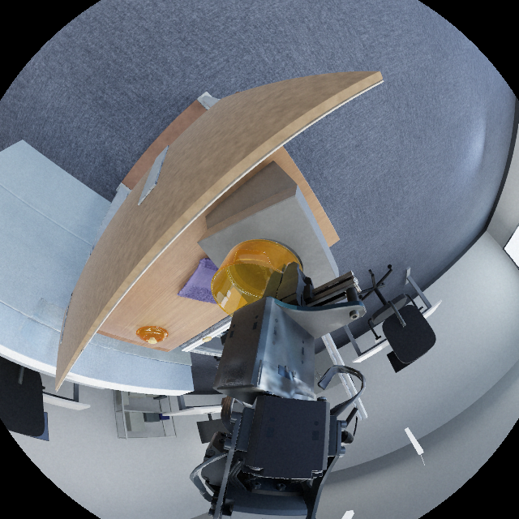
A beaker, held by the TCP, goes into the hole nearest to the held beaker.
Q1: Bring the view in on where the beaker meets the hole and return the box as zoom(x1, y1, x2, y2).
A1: zoom(220, 180, 390, 350)
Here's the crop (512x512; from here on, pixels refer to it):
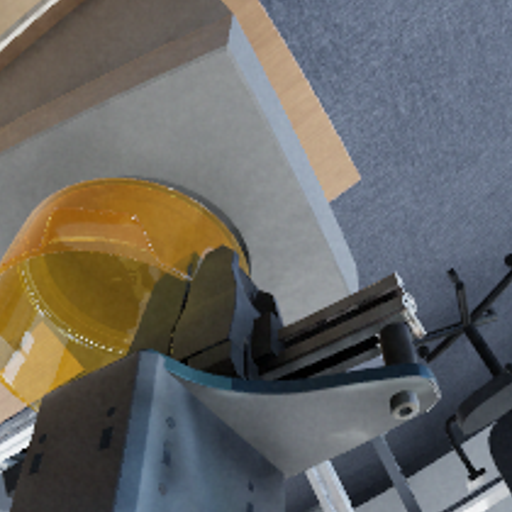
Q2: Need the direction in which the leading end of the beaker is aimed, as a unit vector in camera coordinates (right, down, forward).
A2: [0.21, -0.59, 0.78]
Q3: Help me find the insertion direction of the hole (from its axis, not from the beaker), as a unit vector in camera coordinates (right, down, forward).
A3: [0.21, -0.62, 0.76]
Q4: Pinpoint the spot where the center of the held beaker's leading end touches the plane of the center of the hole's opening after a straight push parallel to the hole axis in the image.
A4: [146, 228]
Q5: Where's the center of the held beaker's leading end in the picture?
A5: [131, 276]
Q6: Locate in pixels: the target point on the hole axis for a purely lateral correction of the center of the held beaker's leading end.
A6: [130, 314]
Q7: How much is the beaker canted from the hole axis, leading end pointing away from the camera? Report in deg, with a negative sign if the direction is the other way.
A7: 1.9
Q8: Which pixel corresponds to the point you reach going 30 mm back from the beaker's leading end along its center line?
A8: [112, 338]
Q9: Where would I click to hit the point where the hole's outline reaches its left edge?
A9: [43, 236]
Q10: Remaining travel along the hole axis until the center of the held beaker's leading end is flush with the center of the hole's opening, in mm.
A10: 26.8 mm
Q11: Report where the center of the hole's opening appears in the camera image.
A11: [144, 265]
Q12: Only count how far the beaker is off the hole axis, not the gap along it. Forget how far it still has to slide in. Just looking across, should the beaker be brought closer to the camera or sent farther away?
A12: farther away
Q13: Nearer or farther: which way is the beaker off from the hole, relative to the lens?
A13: Nearer
